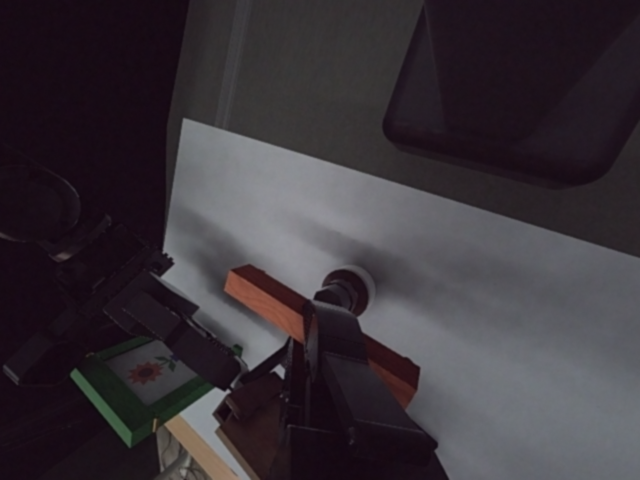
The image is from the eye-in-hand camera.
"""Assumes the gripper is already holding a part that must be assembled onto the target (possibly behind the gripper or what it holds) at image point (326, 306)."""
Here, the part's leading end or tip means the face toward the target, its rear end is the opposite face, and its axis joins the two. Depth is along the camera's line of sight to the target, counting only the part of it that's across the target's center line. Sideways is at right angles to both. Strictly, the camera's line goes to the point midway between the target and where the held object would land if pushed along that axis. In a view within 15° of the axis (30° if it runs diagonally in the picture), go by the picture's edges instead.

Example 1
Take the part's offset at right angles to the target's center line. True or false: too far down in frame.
True

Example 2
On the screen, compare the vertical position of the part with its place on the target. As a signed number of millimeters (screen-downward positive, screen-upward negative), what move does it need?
-4 mm

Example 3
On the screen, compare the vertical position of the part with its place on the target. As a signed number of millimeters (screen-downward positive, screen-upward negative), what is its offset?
+4 mm

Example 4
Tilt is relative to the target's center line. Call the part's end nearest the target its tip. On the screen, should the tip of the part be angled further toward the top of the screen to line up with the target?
No

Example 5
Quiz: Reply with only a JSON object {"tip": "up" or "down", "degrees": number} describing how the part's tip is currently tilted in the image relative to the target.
{"tip": "up", "degrees": 3}

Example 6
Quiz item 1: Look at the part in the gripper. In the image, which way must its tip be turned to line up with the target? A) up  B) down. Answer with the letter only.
B

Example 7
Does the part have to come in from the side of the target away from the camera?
No
